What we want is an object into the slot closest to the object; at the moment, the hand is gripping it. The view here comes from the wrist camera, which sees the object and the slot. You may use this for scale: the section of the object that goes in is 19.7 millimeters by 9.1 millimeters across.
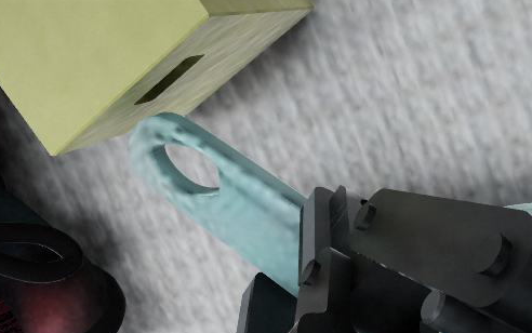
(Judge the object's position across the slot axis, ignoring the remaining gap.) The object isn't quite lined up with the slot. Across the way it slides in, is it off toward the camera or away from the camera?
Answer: away
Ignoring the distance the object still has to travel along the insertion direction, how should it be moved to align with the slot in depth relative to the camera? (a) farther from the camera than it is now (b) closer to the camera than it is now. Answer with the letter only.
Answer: b
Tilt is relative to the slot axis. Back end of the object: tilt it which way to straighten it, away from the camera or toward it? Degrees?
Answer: Away from the camera, 6°
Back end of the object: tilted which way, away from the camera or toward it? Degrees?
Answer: Toward the camera, 6°
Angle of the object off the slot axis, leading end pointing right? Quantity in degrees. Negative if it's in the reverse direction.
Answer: -19
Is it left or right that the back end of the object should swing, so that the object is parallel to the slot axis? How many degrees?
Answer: left, 19°
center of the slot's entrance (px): (169, 79)
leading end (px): (138, 128)
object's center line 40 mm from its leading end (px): (265, 219)
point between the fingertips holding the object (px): (315, 270)
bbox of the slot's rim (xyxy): [131, 53, 206, 106]
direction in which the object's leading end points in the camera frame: [-0.81, -0.58, 0.02]
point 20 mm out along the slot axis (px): (215, 145)
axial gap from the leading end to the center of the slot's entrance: 4.8 mm
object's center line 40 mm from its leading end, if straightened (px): (229, 256)
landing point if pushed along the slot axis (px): (126, 113)
